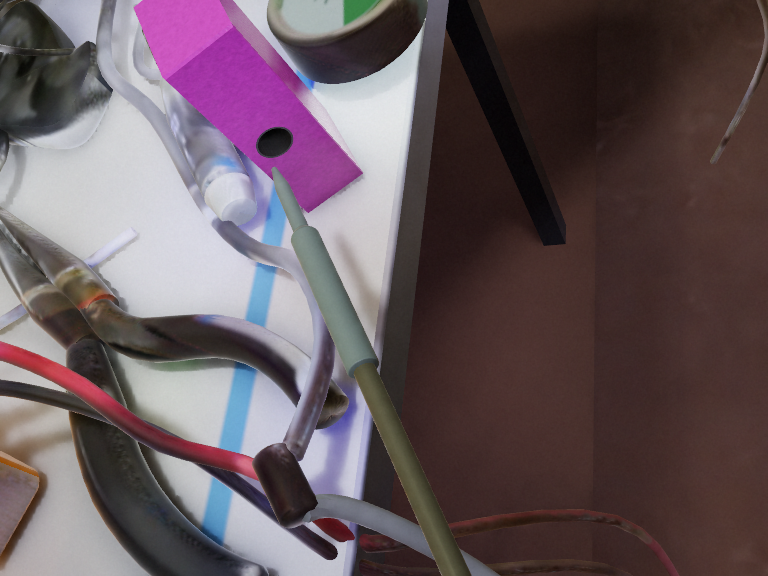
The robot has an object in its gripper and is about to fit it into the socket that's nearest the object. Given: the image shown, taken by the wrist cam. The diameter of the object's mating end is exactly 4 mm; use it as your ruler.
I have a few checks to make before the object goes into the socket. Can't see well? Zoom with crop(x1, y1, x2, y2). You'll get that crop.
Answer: crop(170, 90, 370, 290)
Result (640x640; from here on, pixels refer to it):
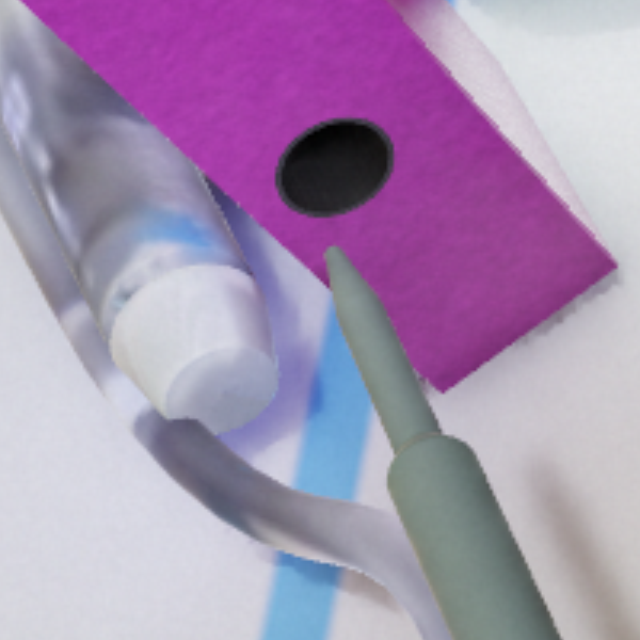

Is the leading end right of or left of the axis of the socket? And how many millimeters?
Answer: Left, 3.4 mm

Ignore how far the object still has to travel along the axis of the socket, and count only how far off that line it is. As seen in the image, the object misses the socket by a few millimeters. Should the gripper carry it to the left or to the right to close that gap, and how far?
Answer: To the right, 3.4 mm

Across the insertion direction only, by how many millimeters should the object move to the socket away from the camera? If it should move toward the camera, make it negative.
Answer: +3.1 mm

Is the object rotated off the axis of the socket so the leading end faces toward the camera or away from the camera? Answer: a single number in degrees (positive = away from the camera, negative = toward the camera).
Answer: 2

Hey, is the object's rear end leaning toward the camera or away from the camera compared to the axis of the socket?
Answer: Toward

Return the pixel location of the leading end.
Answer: [332, 250]

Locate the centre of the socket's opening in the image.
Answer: [335, 168]

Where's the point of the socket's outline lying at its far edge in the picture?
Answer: [353, 205]

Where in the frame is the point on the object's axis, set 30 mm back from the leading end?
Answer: [443, 497]

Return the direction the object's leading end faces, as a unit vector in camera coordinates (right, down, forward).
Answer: [-0.36, -0.72, 0.59]

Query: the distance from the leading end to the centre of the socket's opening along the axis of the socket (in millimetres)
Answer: 12.1 mm

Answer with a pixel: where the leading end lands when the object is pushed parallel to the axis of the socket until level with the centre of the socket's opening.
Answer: [287, 160]

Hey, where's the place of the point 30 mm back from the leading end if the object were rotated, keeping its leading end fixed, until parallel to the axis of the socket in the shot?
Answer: [455, 499]
